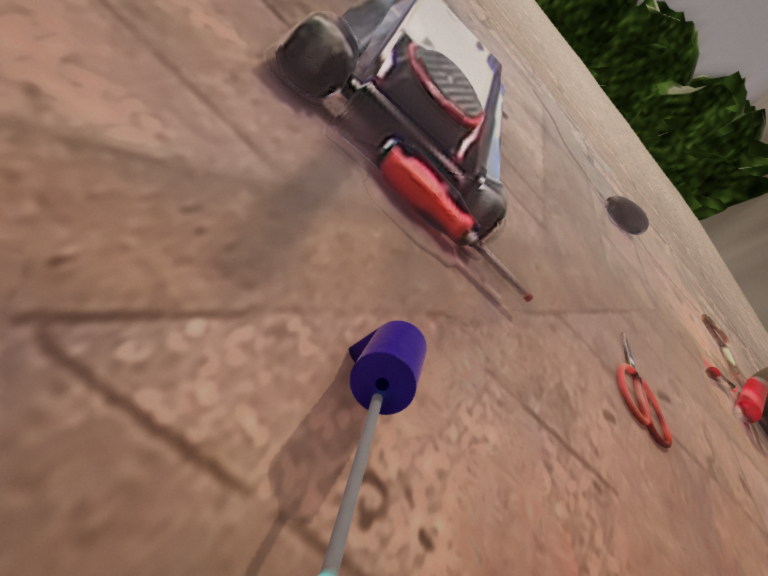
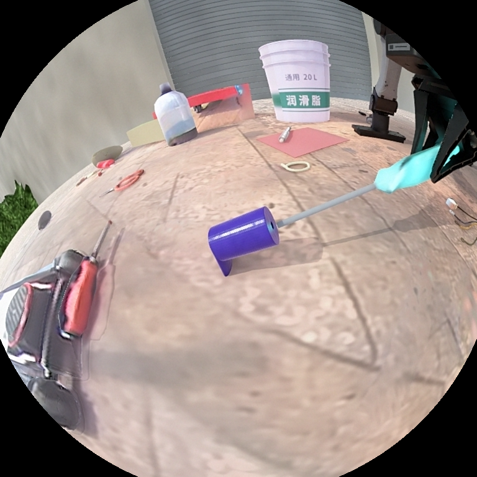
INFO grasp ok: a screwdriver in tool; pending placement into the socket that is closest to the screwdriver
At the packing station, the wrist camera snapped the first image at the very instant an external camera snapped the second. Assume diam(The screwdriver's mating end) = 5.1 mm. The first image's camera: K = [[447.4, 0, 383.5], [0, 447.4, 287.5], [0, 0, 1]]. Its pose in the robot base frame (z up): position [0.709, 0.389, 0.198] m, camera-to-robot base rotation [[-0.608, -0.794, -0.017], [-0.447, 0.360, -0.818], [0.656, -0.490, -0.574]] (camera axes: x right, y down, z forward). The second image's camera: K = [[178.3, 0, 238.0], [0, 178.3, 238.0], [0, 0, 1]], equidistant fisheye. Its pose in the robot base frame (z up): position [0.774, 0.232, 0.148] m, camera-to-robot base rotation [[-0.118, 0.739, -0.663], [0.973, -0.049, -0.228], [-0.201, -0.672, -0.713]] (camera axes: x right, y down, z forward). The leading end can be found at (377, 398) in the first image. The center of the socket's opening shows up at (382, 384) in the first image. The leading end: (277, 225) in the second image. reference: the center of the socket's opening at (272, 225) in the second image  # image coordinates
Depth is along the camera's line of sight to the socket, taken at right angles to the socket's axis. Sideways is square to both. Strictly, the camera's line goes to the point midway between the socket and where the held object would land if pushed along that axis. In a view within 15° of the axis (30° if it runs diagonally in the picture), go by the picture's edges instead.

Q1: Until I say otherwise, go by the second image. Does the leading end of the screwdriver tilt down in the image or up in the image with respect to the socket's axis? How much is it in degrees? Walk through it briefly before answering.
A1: Leading end at (277, 225)
50 mm back along its center line: (331, 203)
If it were straight, that would be at (334, 206)
The difference has a component of 3.5 px up in the image
At about 1.24 px/mm, that's 3.5 / 1.24 = 2.8 mm
Its back end leans asin(2.8 / 50) = 3° that way, so its leading end points down in the image
Final answer: 3 degrees down

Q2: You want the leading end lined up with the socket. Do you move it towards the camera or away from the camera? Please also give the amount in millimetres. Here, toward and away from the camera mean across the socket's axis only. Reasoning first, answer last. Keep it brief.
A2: The second image: leading end at (277, 225), socket at (272, 225)
The first image: leading end at (377, 398), socket at (382, 384)
Let g be the gap along the axis, d the offset away from the second image's camera, and s the offset downward in the second image
s ≈ 1.5 mm
In the second image it looks 4.1 mm out along the axis: 0.98 g + 0.22 d = 4.1
In the first image it looks 6.9 mm out along the axis: 0.46 g + 0.83 d + 0.3 s = 6.9
Solving: g = 2.8 mm, d = 6.2 mm
Final answer: 6.2 mm towards

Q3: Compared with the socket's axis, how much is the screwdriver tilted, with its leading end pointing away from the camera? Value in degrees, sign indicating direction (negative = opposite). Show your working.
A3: If it were straight, the screwdriver would be seen about 79° from end-on
It's seen about 84° from end-on
Its back end leans 84 - 79 = 5° away from the camera, so its leading end points towards the camera
Final answer: -5

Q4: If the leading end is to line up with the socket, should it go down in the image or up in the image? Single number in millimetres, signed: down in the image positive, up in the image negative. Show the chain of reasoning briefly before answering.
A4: Leading end at (277, 225), socket at (272, 225)
Gap along the axis ≈ 2.8 mm
Pushed straight in, it lands at (274, 226)
Its miss has a component of 1.8 px down in the image
Scale that way ≈ 1.21 px/mm
Offset = 1.8 / 1.21 = 1.5 mm
Final answer: -1.5

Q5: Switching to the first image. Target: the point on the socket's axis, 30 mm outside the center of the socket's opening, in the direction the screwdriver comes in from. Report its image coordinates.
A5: (368, 414)

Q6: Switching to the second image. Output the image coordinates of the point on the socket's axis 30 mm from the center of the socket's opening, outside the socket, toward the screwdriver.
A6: (307, 213)

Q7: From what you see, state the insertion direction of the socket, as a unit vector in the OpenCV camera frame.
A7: [-0.86, 0.29, 0.41]

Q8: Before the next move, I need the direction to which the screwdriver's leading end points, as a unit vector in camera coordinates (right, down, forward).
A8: [-0.88, 0.36, 0.33]

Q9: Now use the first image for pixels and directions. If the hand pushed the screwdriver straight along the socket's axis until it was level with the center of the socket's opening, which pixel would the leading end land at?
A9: (378, 395)

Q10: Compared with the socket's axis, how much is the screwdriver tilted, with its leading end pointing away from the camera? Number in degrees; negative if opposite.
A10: -4

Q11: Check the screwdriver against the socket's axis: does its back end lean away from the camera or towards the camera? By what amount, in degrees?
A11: 4 degrees away
